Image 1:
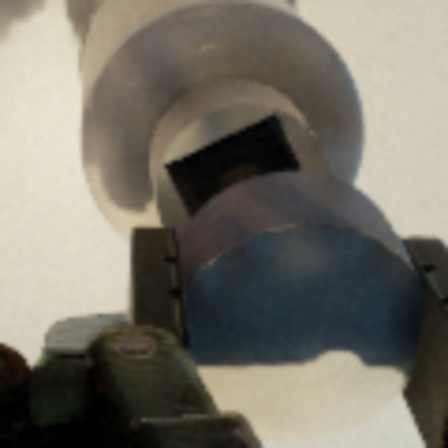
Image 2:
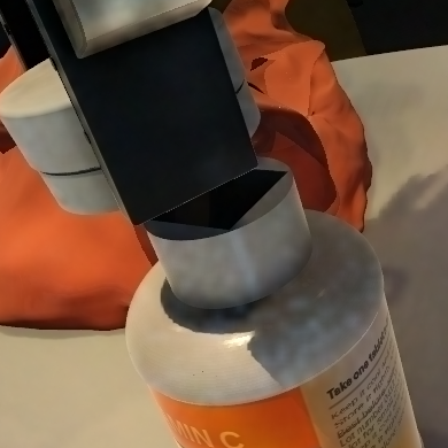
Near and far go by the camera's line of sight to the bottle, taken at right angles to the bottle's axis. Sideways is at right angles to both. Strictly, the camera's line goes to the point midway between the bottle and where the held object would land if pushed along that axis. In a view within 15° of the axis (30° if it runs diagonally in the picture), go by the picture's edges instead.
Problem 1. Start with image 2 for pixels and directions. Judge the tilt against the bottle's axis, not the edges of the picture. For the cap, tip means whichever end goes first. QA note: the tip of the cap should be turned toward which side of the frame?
Left

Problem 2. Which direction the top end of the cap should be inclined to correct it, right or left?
It should be inclined to the right.

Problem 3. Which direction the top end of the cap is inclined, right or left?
It is inclined to the left.

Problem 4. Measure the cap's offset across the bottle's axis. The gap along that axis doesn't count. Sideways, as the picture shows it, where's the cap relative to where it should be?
Too far left

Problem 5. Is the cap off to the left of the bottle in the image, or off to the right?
It's off to the left.

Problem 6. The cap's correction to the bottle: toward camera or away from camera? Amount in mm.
Away from camera, 7.3 mm.
